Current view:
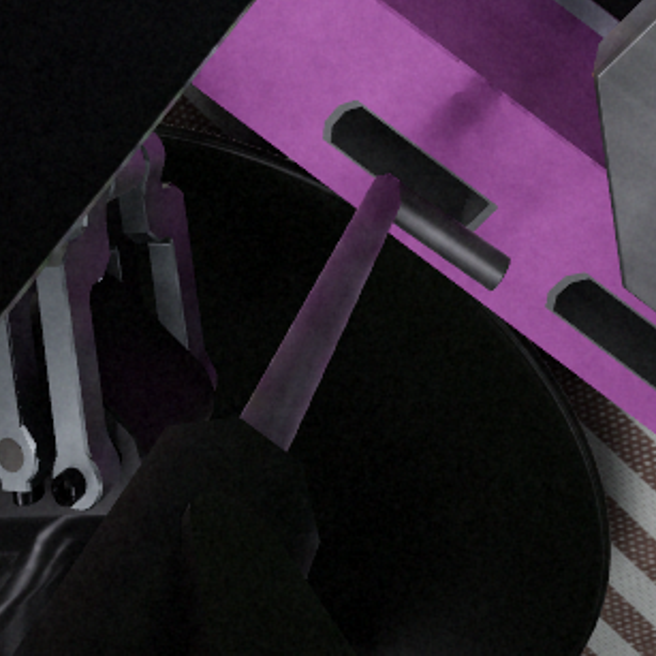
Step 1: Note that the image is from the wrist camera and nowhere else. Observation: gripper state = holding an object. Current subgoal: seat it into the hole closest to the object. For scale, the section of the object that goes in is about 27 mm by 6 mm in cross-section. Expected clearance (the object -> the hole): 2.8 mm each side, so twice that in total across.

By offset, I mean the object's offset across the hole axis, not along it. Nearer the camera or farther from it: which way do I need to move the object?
Farther from it.
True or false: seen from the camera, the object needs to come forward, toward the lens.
False
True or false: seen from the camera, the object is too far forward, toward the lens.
True
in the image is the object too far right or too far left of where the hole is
too far right
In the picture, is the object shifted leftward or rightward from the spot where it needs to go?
It's shifted rightward.
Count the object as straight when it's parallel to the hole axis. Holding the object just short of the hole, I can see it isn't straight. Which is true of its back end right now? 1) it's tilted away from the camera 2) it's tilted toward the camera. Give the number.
2
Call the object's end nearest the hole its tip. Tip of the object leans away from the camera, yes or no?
Yes
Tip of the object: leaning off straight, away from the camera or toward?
Away
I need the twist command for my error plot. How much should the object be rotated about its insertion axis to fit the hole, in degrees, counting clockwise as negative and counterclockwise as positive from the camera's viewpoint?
-6°
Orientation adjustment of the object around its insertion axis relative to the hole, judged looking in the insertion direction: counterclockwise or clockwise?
clockwise
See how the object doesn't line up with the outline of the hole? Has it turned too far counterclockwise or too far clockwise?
counterclockwise
